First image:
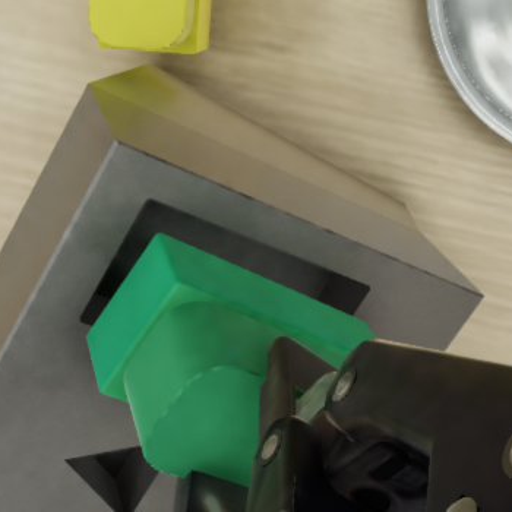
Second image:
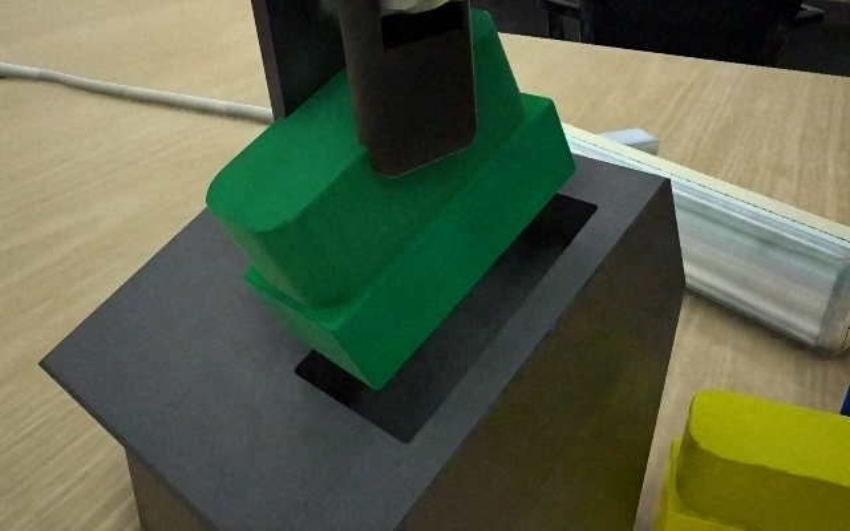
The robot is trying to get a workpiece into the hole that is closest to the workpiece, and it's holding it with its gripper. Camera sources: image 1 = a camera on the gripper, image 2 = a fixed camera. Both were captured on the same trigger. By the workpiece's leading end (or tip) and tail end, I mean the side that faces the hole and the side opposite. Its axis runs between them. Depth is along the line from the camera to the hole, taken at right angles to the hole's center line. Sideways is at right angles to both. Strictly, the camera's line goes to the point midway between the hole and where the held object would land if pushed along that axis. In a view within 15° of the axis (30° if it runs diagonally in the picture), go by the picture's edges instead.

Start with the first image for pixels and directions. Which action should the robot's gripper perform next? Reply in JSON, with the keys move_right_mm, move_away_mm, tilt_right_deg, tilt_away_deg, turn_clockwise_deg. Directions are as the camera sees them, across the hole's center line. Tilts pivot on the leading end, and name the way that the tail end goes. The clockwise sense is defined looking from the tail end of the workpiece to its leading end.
{"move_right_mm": 2.8, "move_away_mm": 0.4, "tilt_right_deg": 2, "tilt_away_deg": -3, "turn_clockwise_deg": -3}
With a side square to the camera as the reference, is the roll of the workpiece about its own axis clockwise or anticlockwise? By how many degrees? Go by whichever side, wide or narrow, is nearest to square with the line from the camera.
35.5° anticlockwise
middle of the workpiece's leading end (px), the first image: (232, 329)
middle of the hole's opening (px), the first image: (230, 303)
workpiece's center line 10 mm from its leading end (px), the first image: (244, 357)
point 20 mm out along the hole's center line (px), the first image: (257, 351)
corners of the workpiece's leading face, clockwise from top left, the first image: (158, 231), (367, 322), (293, 412), (84, 338)
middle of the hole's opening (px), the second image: (447, 288)
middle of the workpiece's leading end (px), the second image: (432, 249)
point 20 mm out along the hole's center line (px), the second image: (416, 225)
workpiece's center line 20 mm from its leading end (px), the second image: (392, 181)
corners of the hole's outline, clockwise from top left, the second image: (477, 168), (600, 206), (407, 446), (292, 371)
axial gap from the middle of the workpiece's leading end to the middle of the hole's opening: 10 mm
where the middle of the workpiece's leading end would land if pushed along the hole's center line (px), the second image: (446, 279)
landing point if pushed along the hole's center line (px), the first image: (220, 307)
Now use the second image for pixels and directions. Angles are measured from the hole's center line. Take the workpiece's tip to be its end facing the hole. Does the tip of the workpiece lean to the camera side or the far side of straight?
It leans to the camera side, by 2.4°.
